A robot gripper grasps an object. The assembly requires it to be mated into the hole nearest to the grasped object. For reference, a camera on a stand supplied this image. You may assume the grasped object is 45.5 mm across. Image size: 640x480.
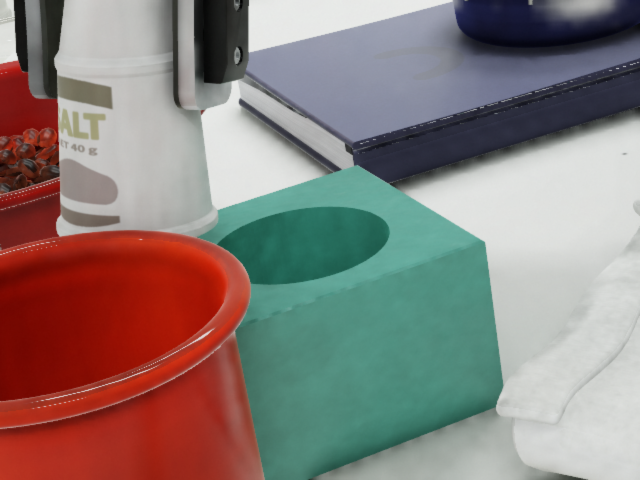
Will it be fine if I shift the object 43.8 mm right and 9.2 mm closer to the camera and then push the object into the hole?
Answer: Not yet. Swing the object's tail end 8 deg left and 6 deg closer to the camera, pivoting on its leading end. Then make that move, and push it straight in.
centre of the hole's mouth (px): (299, 243)
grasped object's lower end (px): (138, 225)
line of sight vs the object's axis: 74 deg
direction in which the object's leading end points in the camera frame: [0.04, 0.96, 0.29]
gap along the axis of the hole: 11.4 mm
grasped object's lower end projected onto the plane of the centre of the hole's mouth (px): (146, 261)
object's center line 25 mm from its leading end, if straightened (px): (119, 143)
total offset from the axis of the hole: 44.7 mm
